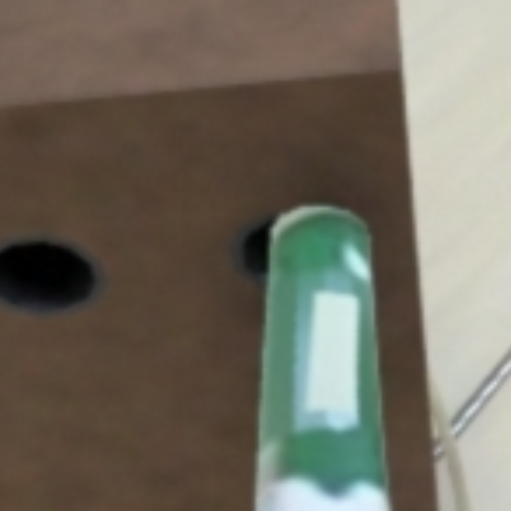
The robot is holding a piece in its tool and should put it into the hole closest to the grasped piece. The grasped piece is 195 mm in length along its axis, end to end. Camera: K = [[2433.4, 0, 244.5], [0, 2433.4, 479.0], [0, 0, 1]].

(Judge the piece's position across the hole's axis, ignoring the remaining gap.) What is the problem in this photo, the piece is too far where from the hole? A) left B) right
B
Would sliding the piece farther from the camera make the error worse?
No
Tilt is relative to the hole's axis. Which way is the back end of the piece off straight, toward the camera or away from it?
Away from the camera, by 7.1°.
